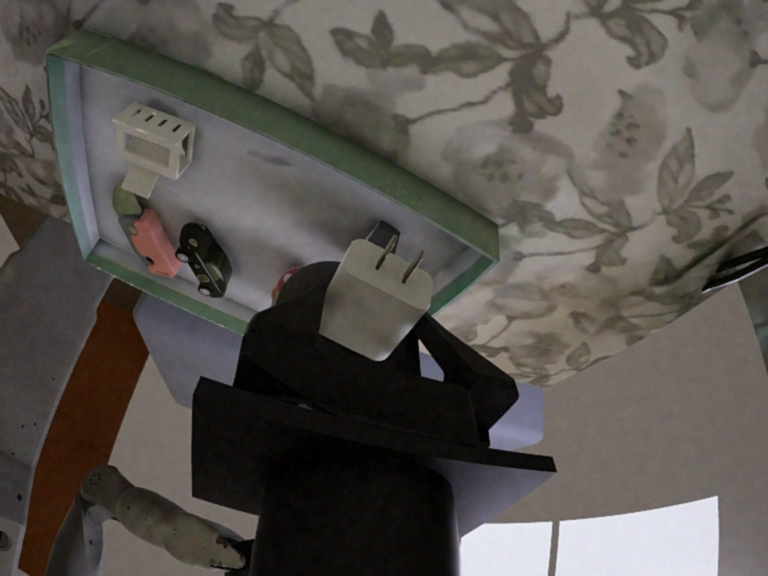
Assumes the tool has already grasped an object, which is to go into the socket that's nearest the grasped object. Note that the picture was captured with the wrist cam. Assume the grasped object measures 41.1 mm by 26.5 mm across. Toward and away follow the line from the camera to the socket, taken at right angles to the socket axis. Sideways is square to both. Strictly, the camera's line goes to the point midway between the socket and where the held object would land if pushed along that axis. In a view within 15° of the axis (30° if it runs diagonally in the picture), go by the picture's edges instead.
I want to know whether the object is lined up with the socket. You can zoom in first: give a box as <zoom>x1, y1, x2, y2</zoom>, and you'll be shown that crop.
<zoom>230, 230, 470, 470</zoom>
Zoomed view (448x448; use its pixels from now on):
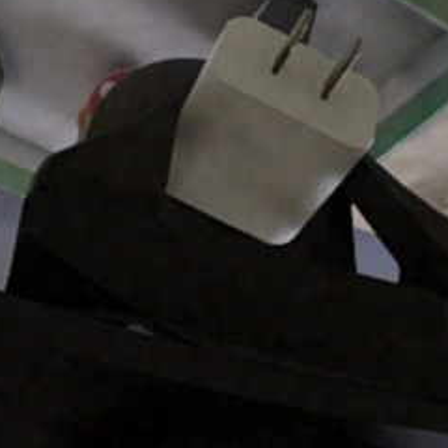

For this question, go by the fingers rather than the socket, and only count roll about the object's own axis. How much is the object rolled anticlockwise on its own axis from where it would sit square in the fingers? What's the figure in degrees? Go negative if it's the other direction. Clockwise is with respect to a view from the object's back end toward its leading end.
-9

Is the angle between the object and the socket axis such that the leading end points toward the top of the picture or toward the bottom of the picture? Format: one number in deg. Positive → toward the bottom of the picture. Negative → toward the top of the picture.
11

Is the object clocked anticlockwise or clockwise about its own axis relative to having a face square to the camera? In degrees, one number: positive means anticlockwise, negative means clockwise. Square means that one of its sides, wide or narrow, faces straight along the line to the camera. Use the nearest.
10

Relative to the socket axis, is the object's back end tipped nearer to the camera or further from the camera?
Further

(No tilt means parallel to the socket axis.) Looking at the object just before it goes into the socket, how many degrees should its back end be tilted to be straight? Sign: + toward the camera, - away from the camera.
+8°

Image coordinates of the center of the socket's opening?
(217, 177)

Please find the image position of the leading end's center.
(230, 184)

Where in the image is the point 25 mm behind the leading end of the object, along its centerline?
(269, 126)

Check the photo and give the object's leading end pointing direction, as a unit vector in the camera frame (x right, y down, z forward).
[-0.43, 0.64, 0.64]

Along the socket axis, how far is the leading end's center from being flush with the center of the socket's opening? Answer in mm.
5.9 mm

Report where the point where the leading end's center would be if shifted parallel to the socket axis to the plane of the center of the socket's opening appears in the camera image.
(221, 191)

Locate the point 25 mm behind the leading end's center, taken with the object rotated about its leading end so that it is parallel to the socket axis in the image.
(275, 147)
